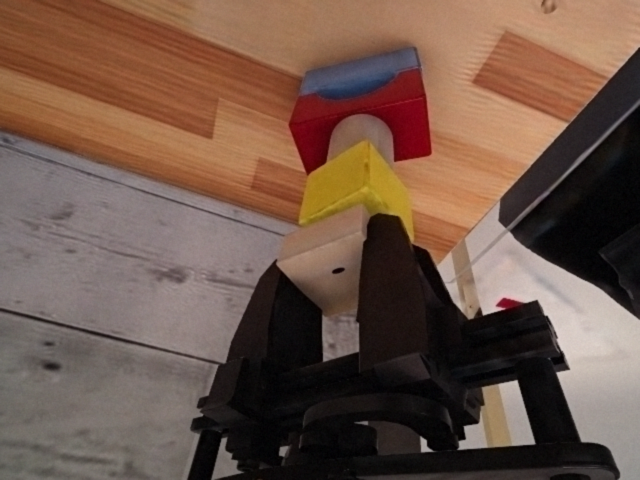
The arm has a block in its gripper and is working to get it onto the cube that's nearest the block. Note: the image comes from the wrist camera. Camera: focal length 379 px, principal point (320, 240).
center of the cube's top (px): (355, 234)
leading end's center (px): (344, 249)
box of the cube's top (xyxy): [296, 186, 414, 272]
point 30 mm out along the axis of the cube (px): (352, 308)
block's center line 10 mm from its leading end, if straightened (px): (342, 272)
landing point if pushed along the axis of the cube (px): (345, 240)
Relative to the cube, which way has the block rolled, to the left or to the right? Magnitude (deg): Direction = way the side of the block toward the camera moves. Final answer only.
6 degrees right
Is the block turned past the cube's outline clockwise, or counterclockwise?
clockwise
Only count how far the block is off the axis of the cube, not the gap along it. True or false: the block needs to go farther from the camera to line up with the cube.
False
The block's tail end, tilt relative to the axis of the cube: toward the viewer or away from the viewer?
toward
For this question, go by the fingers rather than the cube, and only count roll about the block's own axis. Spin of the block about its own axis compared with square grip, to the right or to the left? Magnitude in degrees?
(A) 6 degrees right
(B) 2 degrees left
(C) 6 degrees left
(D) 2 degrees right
A
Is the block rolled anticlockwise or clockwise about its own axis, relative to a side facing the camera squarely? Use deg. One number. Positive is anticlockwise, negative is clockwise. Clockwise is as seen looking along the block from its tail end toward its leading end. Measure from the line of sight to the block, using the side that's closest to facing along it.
35
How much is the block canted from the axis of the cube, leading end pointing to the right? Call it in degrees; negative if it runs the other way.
2
